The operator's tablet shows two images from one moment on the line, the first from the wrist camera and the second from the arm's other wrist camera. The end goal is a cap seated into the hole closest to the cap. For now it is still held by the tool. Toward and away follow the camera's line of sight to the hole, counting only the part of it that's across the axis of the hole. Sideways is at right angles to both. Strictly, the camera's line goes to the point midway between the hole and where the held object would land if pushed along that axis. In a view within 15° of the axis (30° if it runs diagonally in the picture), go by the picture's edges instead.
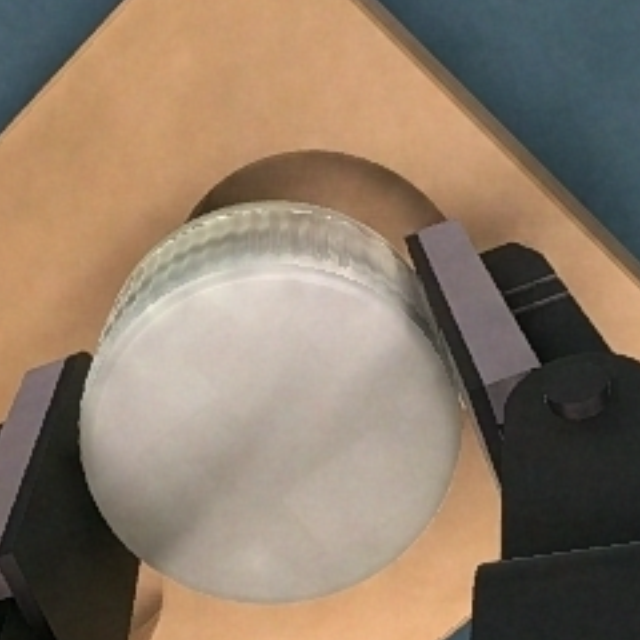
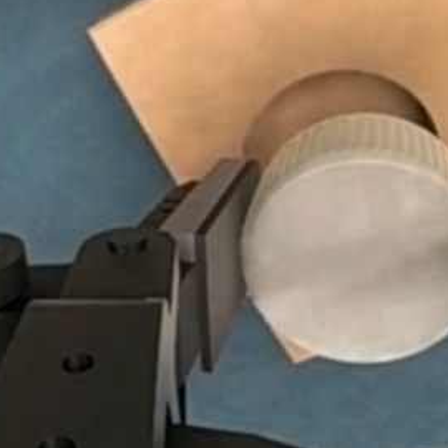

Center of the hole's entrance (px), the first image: (317, 301)
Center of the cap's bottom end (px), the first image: (274, 360)
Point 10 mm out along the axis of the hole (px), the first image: (307, 329)
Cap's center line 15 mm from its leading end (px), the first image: (272, 425)
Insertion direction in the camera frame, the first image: [0.13, -0.17, 0.98]
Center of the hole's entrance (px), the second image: (342, 167)
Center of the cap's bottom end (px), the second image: (365, 218)
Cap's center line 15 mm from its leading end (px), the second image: (363, 258)
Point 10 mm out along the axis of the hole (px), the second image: (346, 189)
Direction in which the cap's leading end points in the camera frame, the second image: [0.04, -0.41, 0.91]
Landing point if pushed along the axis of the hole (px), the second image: (353, 170)
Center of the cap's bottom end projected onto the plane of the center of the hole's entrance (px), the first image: (299, 300)
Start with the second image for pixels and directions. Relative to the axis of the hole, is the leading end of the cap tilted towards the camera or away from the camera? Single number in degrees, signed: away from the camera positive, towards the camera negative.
7.1
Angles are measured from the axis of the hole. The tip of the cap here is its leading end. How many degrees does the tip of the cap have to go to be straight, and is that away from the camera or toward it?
7.1°, toward the camera
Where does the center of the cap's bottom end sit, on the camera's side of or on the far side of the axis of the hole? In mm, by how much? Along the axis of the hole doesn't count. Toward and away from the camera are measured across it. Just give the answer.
Far side, 1.5 mm
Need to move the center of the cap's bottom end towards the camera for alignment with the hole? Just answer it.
Yes
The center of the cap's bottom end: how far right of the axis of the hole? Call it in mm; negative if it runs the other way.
2.2
